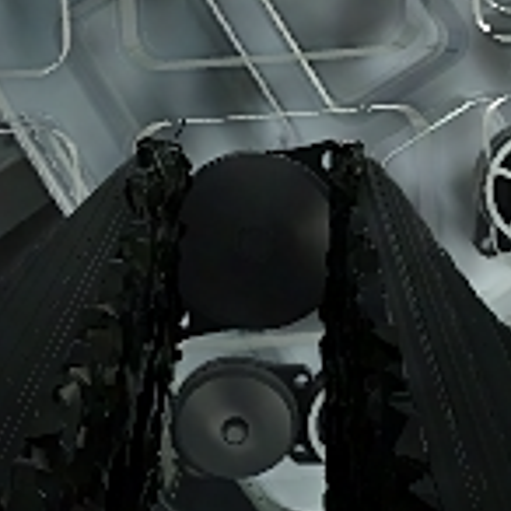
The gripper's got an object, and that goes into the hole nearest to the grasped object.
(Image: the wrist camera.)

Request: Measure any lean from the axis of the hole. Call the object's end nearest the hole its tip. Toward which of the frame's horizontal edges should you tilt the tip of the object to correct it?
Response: Toward the top edge
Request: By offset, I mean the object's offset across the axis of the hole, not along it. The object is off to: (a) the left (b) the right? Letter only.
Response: a
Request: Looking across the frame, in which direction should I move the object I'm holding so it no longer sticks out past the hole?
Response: To the right.
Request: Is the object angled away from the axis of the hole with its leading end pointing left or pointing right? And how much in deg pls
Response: 0 deg
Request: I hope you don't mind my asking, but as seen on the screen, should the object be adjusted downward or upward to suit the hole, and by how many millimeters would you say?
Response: Downward, 2 mm
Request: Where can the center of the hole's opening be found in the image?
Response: (285, 208)
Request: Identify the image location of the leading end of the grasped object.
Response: (255, 239)
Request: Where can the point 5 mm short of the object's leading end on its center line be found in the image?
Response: (255, 242)
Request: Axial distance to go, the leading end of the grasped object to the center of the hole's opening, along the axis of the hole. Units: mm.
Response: Can't tell exactly when looking along the axis: about 25 to 40 mm. A look from the side would help.
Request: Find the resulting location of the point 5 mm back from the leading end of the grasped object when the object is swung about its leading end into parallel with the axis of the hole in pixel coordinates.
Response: (255, 249)
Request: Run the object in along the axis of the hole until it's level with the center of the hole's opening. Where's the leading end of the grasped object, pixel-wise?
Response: (257, 193)
